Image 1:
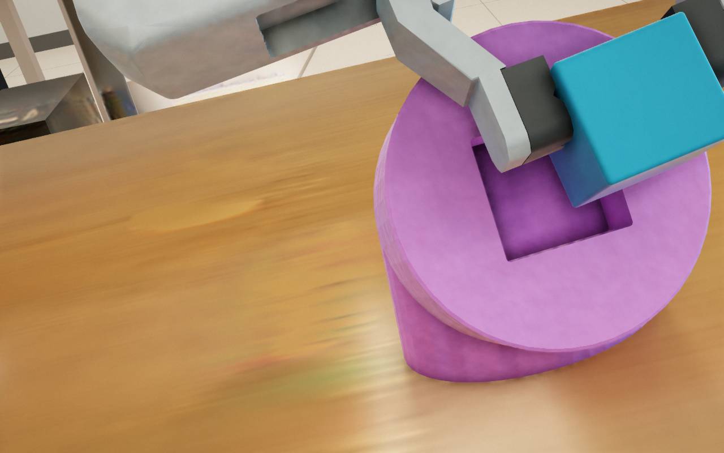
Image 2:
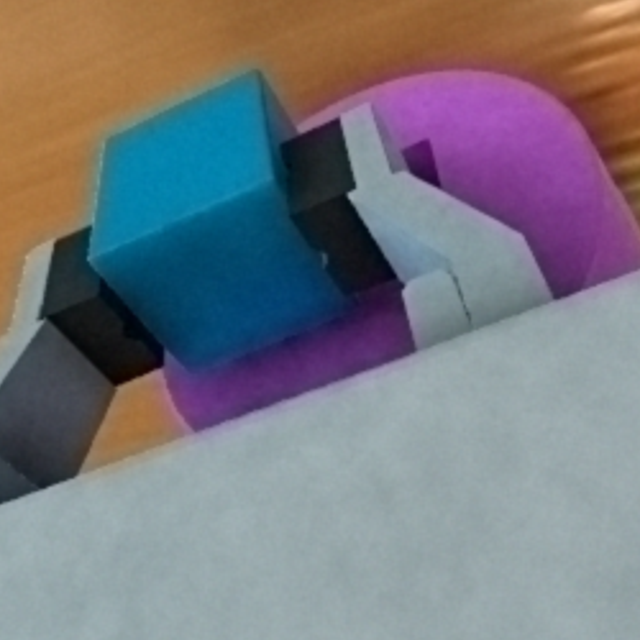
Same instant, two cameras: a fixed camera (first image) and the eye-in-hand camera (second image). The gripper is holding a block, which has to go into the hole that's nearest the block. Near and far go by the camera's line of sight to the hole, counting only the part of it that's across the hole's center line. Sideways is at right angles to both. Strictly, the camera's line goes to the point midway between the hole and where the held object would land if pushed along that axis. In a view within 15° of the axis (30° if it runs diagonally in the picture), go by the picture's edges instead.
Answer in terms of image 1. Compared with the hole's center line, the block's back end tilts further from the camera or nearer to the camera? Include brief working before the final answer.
Leading end at (605, 134)
20 mm back along its center line: (633, 109)
If it were straight, that would be at (644, 112)
The difference has a component of 7.5 px nearer to the camera
At about 4.53 px/mm, that's 7.5 / 4.53 = 1.7 mm
Its back end leans asin(1.7 / 20) = 5° that way, so its leading end points further from the camera
Final answer: Nearer
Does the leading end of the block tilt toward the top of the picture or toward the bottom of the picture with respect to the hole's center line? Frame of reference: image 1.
Down
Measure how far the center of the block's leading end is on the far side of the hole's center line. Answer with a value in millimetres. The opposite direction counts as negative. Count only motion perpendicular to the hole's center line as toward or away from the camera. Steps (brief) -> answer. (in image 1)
Image 1: leading end at (605, 134), hole at (551, 182)
Image 2: leading end at (266, 275), hole at (354, 232)
Let g be the gap along the axis, d the offset away from image 1's camera, and s the offset downward in image 1
s ≈ -4.5 mm
In image 1 it looks 15.7 mm out along the axis: 0.36 g + 0.93 d + 0.03 s = 15.7
In image 2 it looks 3.1 mm out along the axis: 0.79 g + 0.12 d + 0.61 s = 3.1
Solving: g = 5.1 mm, d = 15.0 mm
Final answer: +15.0
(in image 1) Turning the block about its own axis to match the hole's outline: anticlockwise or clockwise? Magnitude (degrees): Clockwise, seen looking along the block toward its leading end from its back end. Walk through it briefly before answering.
Across its leading end, its midline runs from (581, 83) to (629, 186)
Matched to the hole, that would run from (586, 81) to (624, 188)
So it's rolled about 6° anticlockwise
Final answer: Clockwise, 6°
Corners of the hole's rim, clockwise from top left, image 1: (469, 139), (594, 104), (633, 225), (507, 263)
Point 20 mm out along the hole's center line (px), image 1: (583, 167)
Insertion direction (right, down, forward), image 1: [-0.08, 0.10, 0.99]
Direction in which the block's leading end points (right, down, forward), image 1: [0.03, 0.14, 0.99]
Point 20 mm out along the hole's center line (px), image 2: (292, 149)
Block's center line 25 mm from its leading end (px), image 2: (190, 172)
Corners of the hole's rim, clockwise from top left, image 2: (273, 207), (429, 137), (460, 265), (269, 341)
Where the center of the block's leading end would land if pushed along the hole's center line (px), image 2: (282, 295)
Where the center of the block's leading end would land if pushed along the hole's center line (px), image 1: (596, 138)
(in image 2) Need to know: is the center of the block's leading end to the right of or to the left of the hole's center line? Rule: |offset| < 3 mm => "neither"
Left
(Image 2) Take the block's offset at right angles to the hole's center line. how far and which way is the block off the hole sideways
15.7 mm left
